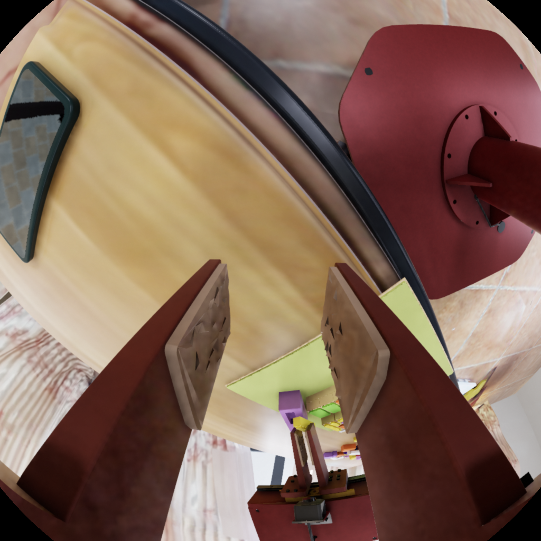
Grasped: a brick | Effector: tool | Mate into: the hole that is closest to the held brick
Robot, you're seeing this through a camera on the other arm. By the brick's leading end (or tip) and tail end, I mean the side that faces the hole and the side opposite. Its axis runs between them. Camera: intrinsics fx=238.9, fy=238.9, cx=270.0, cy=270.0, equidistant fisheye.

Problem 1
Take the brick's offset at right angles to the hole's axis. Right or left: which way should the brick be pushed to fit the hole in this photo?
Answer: It should be pushed to the left.

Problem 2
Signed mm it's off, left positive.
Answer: -12.3 mm

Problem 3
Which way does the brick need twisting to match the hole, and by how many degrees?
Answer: Clockwise, 22°

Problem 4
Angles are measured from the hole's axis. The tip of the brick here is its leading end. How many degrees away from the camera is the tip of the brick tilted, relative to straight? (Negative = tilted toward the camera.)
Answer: -3°

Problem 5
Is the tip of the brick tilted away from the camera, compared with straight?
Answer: No
